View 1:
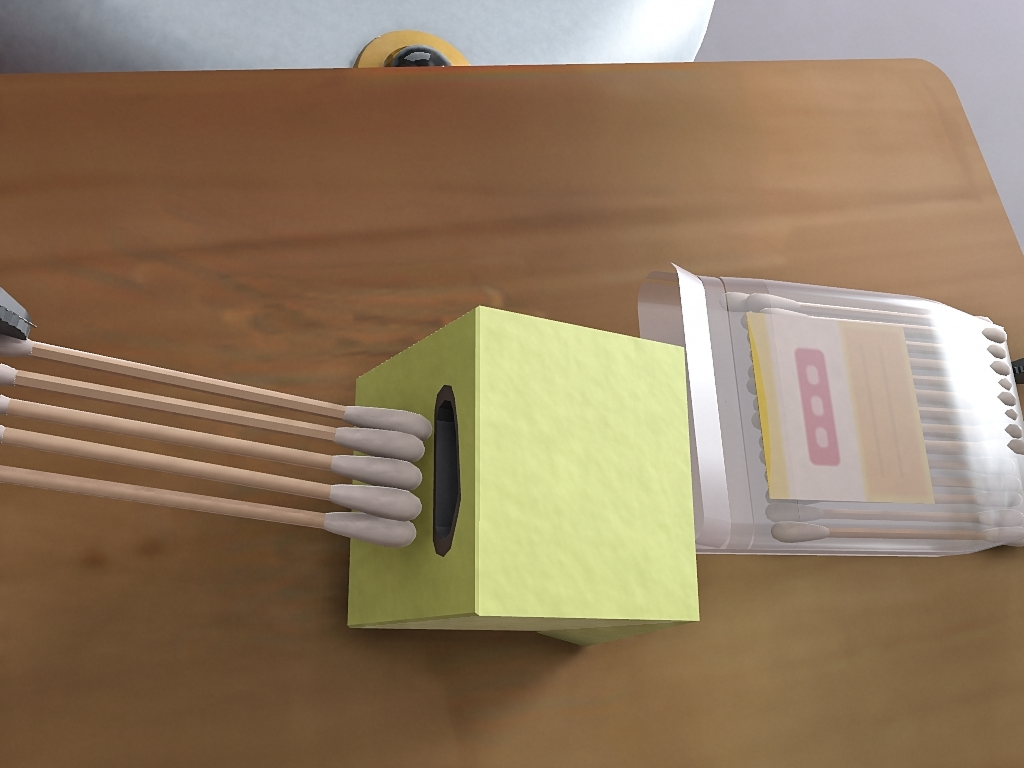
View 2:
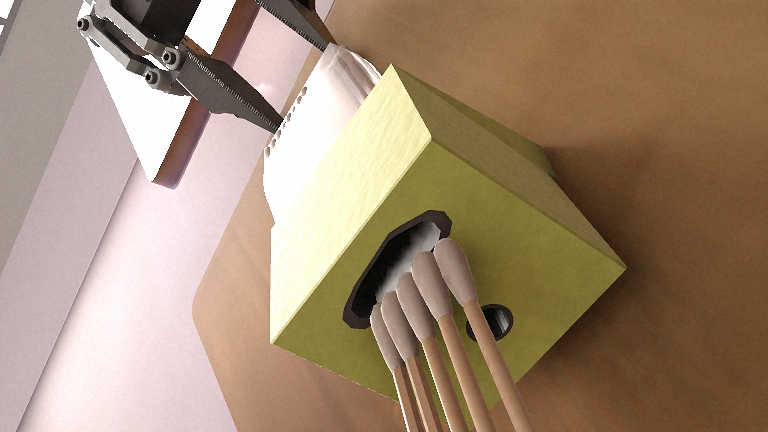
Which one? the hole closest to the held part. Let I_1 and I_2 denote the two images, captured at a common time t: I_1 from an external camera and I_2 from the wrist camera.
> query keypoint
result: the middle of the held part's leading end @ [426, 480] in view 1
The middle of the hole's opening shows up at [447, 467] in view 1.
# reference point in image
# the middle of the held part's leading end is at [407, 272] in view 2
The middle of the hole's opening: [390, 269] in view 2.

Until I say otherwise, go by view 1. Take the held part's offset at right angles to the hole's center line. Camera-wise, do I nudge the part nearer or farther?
nearer
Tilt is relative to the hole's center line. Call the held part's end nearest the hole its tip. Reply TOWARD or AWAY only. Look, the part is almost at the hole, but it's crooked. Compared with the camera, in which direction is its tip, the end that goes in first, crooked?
TOWARD
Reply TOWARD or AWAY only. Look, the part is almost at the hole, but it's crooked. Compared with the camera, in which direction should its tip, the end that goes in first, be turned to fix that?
AWAY
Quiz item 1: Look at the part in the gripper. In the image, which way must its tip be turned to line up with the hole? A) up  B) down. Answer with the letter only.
A
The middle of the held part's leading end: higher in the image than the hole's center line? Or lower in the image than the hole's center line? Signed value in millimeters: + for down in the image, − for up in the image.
+2.2
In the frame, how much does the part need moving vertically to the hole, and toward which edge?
2.2 mm, toward the top edge
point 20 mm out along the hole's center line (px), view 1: [319, 453]
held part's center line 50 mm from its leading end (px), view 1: [62, 415]
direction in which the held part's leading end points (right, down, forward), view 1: [0.92, 0.20, 0.33]
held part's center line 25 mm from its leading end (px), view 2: [452, 404]
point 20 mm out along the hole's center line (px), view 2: [412, 347]
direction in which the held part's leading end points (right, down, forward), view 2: [-0.21, -0.62, 0.75]
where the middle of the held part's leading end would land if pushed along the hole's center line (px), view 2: [404, 263]
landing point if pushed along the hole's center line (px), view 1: [442, 482]
